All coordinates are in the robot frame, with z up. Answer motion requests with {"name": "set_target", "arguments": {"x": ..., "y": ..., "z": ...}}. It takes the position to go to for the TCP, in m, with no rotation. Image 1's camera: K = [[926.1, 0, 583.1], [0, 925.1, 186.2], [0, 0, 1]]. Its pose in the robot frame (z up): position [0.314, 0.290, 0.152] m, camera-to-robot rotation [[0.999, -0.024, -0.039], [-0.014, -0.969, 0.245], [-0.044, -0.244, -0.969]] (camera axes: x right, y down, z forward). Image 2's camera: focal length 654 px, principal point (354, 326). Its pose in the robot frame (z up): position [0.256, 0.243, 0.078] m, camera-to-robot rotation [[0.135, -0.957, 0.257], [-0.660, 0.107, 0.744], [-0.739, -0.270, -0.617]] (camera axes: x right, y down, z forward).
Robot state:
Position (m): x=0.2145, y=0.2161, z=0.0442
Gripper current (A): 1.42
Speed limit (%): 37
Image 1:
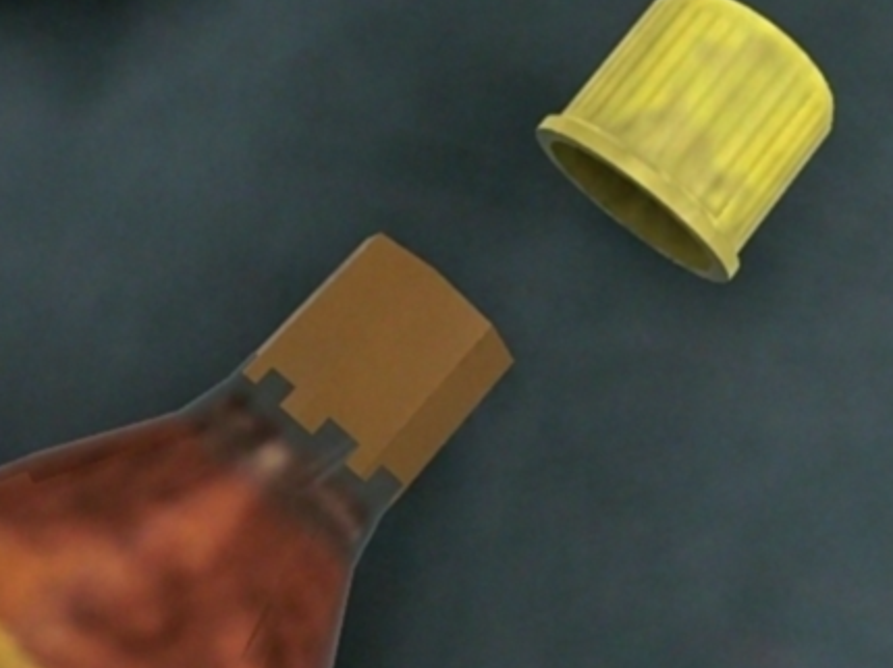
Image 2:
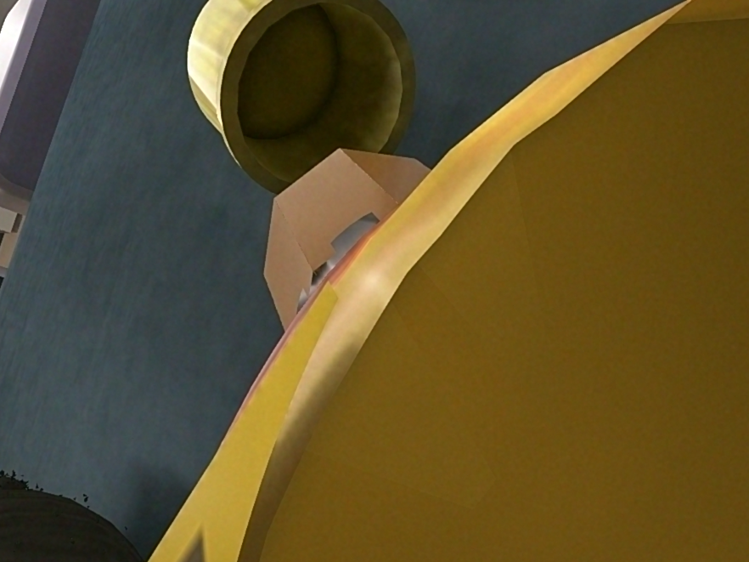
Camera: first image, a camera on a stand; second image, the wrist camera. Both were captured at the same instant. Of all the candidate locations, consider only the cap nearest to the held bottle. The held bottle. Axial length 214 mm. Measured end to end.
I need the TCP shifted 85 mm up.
{"name": "set_target", "arguments": {"x": 0.2145, "y": 0.2161, "z": 0.1292}}
